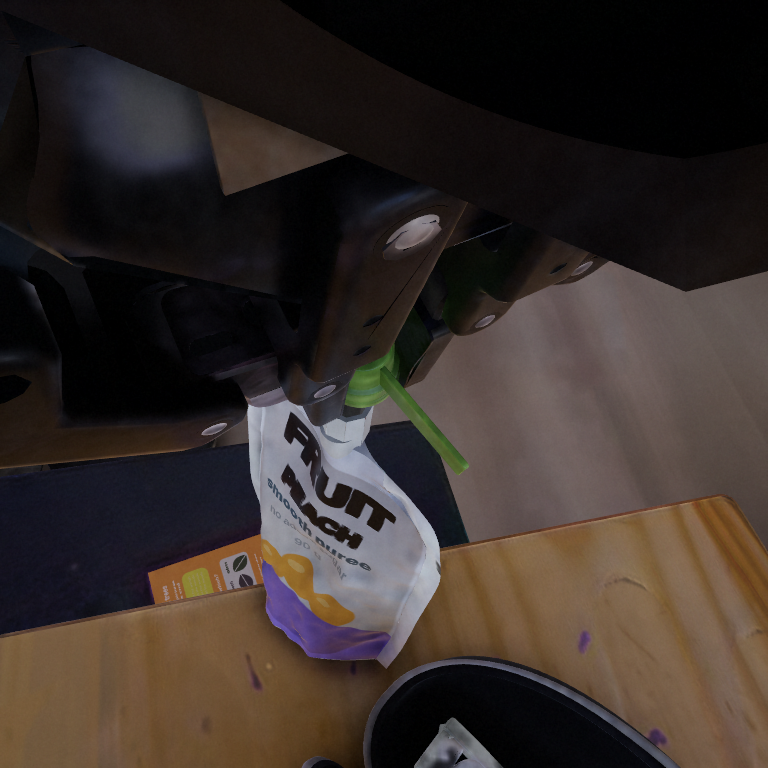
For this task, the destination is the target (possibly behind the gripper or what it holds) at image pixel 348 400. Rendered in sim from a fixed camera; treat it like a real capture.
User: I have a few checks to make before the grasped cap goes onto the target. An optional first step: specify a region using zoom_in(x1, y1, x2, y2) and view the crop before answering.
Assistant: zoom_in(310, 320, 440, 450)
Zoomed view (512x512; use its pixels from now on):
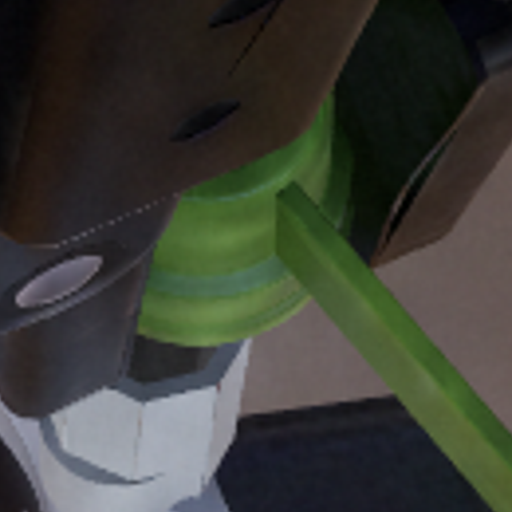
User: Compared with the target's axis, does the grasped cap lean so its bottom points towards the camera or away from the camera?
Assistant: Away
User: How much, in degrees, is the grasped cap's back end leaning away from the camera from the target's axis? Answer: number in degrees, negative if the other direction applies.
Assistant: -23
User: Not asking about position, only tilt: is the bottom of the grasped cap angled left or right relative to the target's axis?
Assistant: Right
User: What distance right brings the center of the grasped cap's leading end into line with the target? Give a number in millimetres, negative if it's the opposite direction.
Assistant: -2
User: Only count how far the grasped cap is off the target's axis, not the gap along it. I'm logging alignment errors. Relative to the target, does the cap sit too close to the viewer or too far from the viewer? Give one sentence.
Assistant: It sits too far from the viewer.
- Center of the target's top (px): (150, 317)
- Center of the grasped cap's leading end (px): (198, 197)
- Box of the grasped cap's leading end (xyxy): [44, 52, 352, 348]
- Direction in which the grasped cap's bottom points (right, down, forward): [-0.04, 0.27, 0.96]
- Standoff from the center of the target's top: 9 mm
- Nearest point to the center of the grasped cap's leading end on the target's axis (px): (162, 223)
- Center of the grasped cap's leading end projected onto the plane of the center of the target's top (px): (184, 291)
